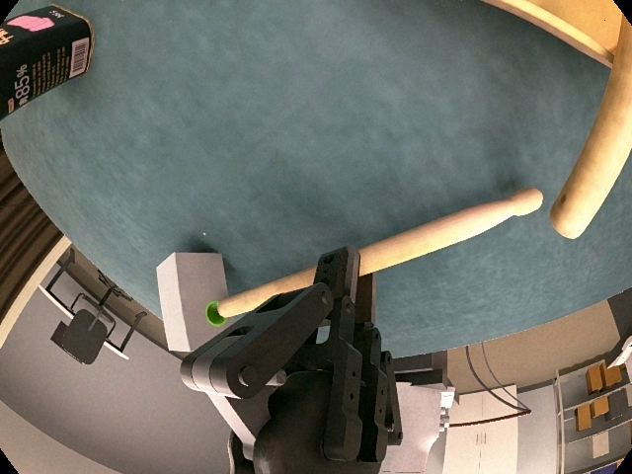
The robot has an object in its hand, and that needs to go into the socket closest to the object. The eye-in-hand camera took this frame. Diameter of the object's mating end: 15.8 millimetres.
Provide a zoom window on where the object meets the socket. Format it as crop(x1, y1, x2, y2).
crop(190, 260, 290, 360)
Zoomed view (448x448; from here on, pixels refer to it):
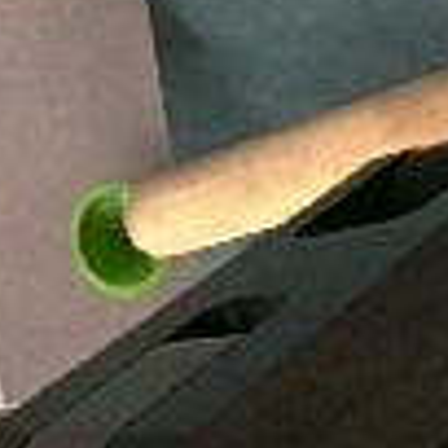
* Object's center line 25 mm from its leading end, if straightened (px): [217, 202]
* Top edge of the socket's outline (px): [108, 192]
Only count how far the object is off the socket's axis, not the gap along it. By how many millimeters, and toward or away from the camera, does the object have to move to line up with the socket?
5.6 mm toward the camera.
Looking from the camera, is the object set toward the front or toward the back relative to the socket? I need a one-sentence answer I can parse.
It is set toward the back.
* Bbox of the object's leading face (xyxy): [118, 185, 175, 255]
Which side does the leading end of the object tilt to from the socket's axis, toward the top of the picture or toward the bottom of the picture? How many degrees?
2° down
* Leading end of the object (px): [147, 220]
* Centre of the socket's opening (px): [120, 239]
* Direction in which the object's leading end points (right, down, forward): [-0.83, 0.35, 0.44]
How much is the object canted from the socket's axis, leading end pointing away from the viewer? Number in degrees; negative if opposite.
-8
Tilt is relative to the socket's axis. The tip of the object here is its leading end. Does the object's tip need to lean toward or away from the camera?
It needs to lean away from the camera.
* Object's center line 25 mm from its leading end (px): [231, 195]
